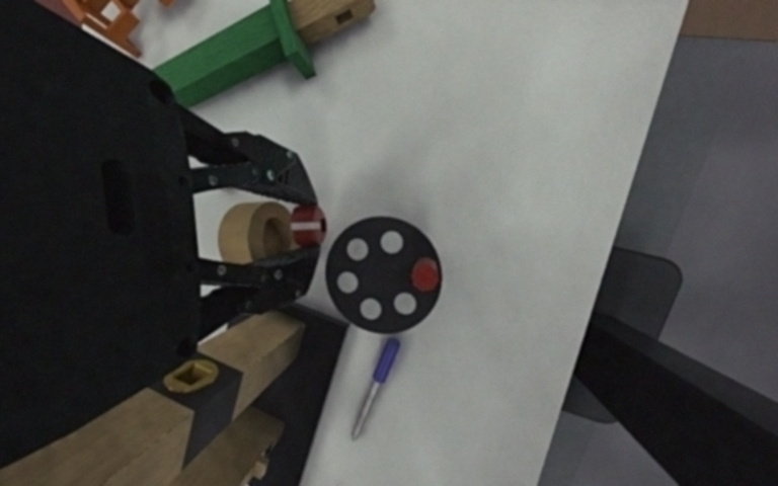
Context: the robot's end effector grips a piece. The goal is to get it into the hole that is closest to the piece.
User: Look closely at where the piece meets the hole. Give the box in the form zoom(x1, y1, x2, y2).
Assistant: zoom(210, 160, 340, 290)
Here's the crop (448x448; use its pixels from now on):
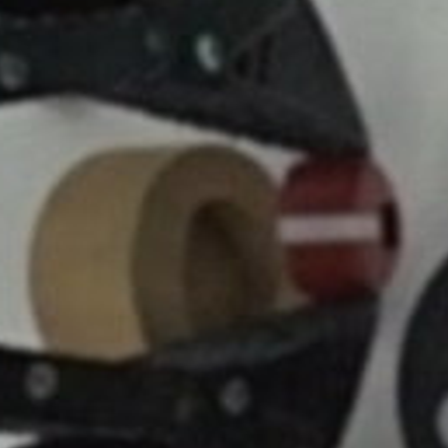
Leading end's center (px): (306, 229)
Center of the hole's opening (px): (233, 275)
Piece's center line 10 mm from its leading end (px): (347, 227)
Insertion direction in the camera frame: [-0.98, 0.02, 0.17]
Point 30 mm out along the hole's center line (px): (345, 272)
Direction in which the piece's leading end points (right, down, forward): [-1.00, 0.03, 0.06]
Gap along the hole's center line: 21 mm
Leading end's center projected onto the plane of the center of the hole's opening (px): (229, 232)
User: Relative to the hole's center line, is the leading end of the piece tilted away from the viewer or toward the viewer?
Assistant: Toward
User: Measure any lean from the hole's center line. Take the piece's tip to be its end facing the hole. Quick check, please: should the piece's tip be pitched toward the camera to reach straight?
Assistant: No
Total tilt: 7°
